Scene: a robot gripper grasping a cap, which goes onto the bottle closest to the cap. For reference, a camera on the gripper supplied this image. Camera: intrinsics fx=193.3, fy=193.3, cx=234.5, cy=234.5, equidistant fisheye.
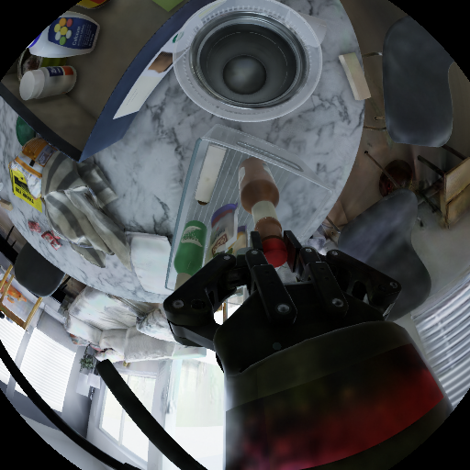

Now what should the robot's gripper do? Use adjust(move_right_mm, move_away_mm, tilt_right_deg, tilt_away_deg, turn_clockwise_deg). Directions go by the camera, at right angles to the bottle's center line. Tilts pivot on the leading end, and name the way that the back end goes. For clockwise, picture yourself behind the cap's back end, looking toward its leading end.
adjust(0.3, -1.9, 0, -1, 0)
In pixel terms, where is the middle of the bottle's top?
[271, 244]
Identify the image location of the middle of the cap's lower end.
[271, 248]
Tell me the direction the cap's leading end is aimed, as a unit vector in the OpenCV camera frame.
[0.00, -0.65, 0.76]
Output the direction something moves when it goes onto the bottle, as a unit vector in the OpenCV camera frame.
[0.00, -0.65, 0.76]
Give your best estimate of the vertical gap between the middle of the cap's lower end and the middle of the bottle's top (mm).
2.9 mm
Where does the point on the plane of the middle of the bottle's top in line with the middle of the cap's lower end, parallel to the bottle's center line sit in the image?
[271, 246]
